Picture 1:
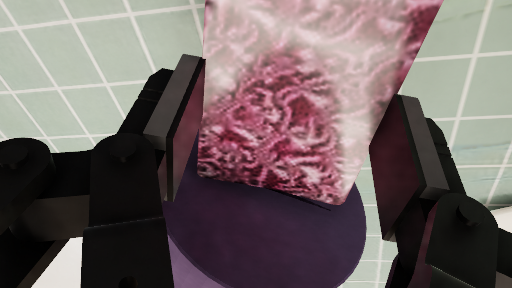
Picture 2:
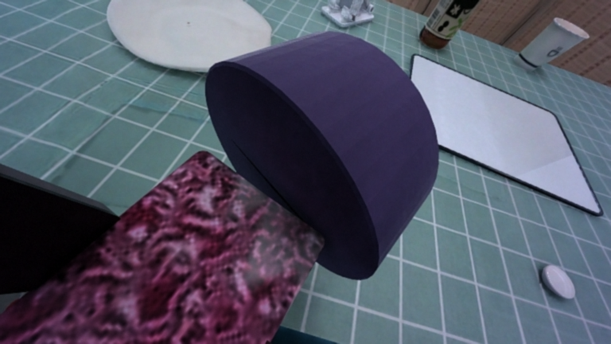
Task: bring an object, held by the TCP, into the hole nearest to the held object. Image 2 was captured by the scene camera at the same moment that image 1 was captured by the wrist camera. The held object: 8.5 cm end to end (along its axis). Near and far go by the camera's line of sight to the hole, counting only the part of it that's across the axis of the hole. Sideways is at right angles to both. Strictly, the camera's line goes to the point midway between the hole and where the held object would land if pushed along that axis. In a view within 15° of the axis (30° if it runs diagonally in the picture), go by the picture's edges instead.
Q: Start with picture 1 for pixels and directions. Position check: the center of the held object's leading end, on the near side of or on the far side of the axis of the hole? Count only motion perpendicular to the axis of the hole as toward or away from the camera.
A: near side
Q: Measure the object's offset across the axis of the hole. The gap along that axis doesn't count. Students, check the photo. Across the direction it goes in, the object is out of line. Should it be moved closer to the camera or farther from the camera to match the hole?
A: Farther
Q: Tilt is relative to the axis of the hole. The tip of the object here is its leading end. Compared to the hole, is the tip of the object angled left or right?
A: Right.
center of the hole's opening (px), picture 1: (267, 186)
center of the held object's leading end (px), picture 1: (269, 190)
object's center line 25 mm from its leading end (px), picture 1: (282, 143)
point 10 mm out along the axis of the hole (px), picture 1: (277, 171)
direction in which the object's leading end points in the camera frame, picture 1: [-0.14, 0.71, 0.69]
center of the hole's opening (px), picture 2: (273, 188)
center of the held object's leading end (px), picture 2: (263, 192)
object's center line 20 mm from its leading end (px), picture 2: (221, 240)
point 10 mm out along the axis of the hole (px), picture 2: (252, 203)
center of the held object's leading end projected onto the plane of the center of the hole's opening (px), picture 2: (275, 182)
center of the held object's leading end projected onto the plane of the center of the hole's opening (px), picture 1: (264, 198)
